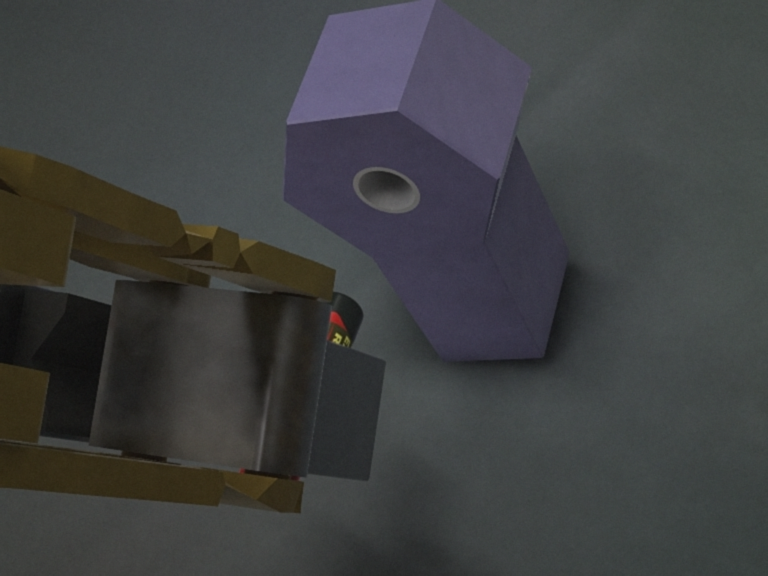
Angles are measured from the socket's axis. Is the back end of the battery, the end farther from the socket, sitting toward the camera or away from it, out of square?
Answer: Toward the camera
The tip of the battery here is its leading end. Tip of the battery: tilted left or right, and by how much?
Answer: Right by 3°
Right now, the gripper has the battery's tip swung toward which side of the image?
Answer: Right
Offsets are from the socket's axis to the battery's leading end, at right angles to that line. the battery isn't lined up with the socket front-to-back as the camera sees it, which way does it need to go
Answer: forward, toward the camera
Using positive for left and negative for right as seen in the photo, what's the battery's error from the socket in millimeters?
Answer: +1.3 mm
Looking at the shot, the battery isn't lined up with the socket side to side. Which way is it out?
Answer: Left
